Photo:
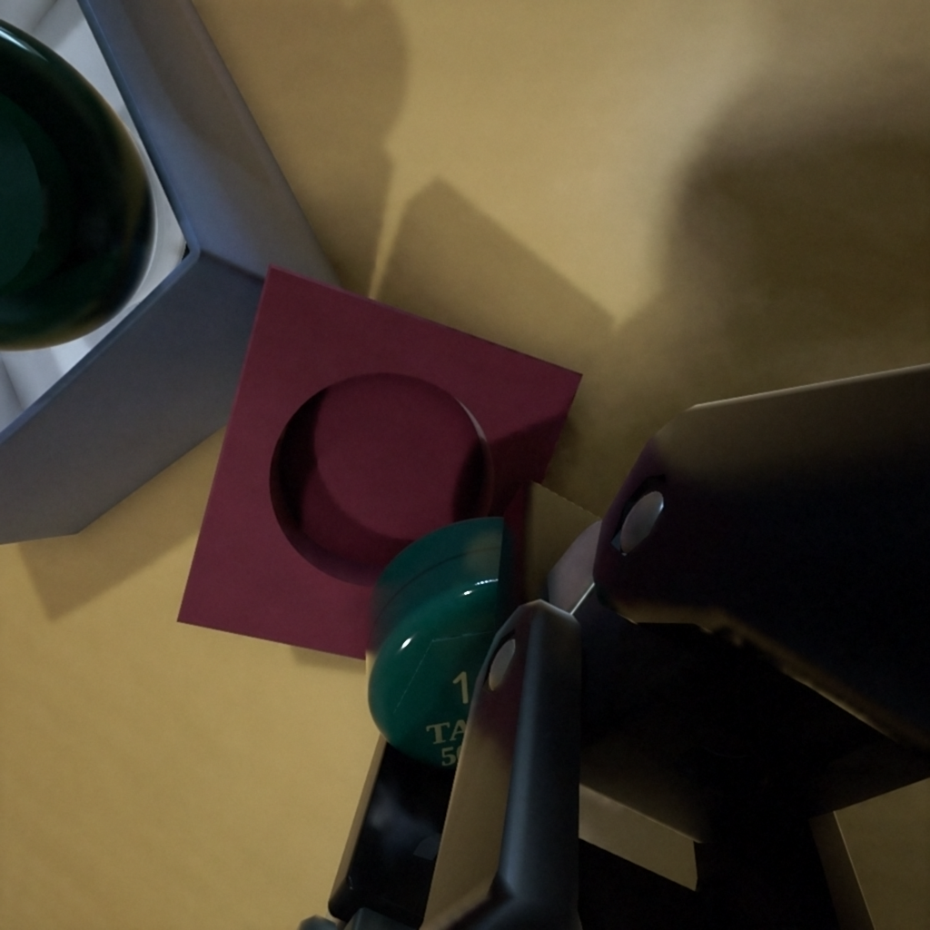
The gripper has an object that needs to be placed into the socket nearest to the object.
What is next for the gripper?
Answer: Swing the object's rear end 14 deg toward the camera, pivoting on its leading end. Shift the object 10.5 mm left and 22.2 mm toward the camera. Then guide it straight in.
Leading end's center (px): (478, 609)
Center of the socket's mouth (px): (385, 485)
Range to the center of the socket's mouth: 10.7 cm
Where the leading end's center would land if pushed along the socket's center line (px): (464, 573)
